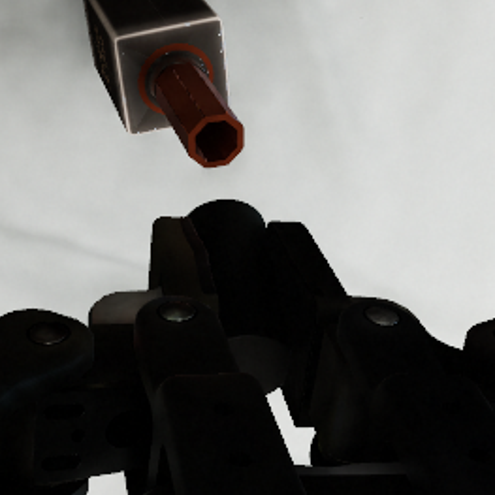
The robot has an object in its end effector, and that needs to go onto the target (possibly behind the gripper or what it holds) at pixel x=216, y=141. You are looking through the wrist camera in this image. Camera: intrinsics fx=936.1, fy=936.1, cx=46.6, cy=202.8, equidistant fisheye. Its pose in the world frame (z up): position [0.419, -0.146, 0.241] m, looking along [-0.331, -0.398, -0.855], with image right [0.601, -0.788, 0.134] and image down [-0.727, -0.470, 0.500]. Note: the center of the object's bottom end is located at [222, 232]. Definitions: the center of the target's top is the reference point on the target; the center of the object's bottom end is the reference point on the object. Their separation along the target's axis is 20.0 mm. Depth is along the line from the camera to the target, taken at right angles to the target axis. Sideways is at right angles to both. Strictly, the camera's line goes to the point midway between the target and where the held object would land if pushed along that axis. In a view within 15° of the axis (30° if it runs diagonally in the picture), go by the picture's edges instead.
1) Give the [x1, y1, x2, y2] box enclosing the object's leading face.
[178, 197, 265, 265]
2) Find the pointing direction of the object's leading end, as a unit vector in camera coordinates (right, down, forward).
[0.04, -0.62, 0.78]
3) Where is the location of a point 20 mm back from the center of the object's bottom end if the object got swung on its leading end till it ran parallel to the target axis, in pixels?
[255, 293]
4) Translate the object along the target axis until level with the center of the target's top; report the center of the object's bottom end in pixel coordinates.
[194, 182]
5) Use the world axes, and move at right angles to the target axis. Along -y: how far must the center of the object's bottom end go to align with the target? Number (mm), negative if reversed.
-2.3
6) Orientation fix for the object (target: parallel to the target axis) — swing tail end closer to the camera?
Yes
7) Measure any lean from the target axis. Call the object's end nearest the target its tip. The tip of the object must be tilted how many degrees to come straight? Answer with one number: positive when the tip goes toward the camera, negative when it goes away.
-2°
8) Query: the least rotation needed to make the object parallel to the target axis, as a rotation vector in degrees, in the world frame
[3, 12, 0]
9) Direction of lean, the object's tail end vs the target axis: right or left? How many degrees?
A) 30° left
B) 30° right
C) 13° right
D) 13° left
D
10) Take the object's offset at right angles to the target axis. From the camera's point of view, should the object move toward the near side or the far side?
Toward the near side.
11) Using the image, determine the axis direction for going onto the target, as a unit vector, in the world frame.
[0.00, 0.00, -1.00]
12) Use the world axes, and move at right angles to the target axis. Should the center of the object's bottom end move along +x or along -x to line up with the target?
+x
